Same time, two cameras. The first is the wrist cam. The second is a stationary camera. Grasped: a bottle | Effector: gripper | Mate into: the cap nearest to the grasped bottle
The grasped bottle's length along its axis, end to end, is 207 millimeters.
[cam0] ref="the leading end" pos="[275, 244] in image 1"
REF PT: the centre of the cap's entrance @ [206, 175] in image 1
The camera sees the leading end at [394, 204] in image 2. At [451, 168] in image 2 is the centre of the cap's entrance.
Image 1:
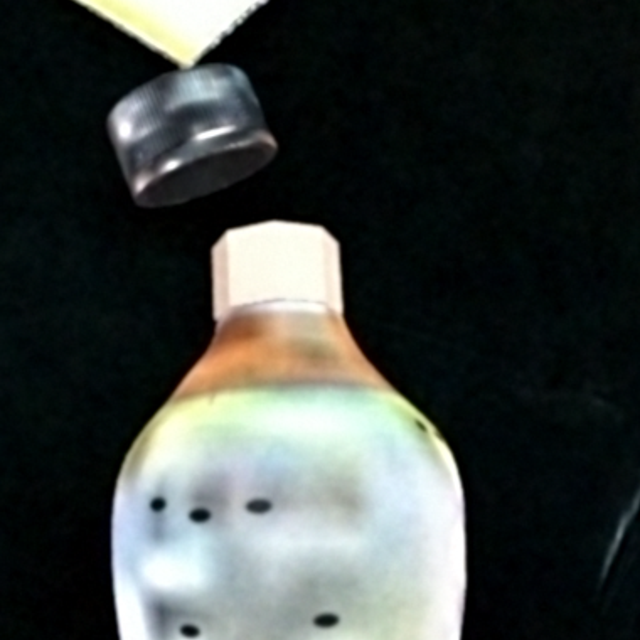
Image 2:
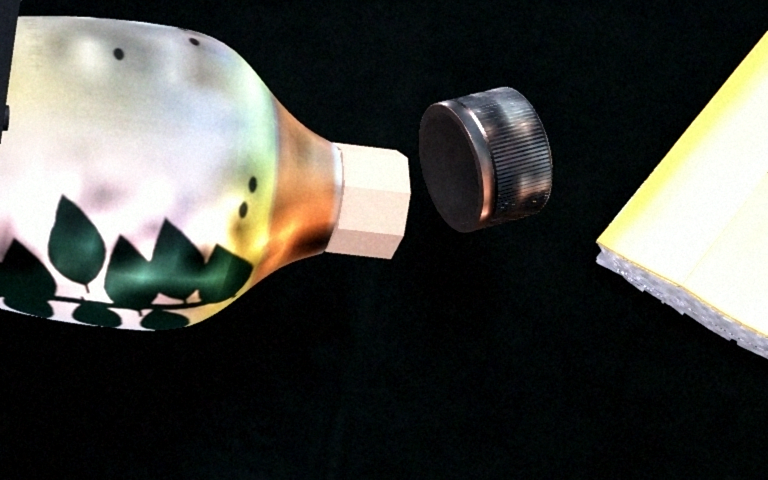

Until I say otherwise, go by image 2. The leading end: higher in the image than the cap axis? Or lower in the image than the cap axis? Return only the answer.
lower
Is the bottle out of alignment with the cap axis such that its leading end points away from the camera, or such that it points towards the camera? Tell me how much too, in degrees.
towards, 7°
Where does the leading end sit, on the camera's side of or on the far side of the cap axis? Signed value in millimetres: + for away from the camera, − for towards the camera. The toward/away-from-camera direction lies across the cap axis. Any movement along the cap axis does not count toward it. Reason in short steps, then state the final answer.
Image 2: leading end at [394, 204], cap at [451, 168]
Image 1: leading end at [275, 244], cap at [206, 175]
Let g be the gap along the axis, d the offset away from image 2's camera, and s the offset downward in image 2
s ≈ 4.6 mm
In image 2 it looks 14.5 mm out along the axis: 0.9 g + 0.43 d = 14.5
In image 1 it looks 7.9 mm across the axis (right is positive): -0.79 d + 0.61 s = 7.9
Solving: g = 19.2 mm, d = -6.4 mm
Answer: -6.4
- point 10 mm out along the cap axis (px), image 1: [223, 218]
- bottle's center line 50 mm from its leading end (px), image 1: [285, 489]
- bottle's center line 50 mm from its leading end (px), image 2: [178, 181]
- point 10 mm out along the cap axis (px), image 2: [413, 178]
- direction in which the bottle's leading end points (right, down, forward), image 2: [0.96, 0.10, 0.27]
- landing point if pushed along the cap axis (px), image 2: [467, 184]
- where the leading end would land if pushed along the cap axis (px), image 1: [242, 161]
